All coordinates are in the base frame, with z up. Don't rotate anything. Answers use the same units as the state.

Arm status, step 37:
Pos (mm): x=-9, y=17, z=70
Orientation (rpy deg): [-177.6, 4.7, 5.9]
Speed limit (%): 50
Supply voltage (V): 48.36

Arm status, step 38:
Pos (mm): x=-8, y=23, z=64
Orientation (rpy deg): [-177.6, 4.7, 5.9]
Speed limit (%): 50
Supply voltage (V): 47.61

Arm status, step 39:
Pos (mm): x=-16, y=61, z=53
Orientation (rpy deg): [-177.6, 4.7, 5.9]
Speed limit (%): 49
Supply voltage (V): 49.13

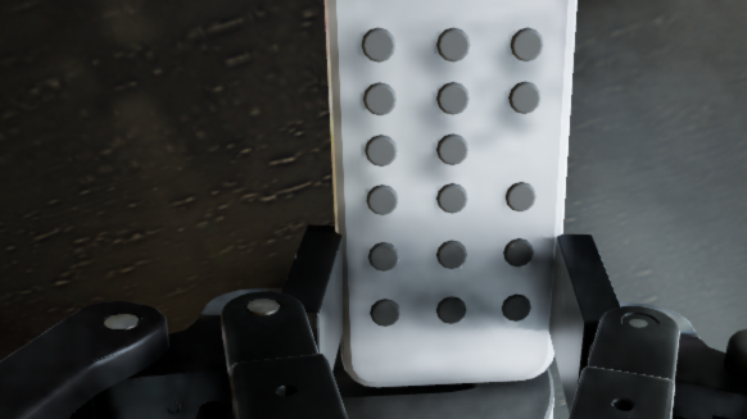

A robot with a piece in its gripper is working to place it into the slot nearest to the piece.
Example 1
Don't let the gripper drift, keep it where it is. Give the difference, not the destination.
x=0, y=0, z=0

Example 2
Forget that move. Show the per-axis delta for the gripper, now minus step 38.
x=-8, y=38, z=-11
